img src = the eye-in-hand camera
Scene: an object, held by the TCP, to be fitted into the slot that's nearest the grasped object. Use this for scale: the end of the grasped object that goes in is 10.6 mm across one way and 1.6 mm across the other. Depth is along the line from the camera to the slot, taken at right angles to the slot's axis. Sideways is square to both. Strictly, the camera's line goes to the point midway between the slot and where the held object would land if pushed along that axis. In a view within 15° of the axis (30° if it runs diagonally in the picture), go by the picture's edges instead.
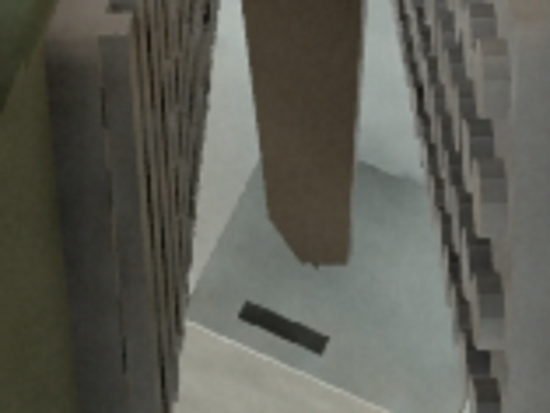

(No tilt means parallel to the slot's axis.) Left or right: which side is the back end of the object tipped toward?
Left

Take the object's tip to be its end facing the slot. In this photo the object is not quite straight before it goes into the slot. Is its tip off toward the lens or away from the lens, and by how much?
Away from the lens, 15°

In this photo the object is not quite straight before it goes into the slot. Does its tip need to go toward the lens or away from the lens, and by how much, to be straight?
Toward the lens, 15°

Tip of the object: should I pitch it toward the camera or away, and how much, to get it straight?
Toward, 15°
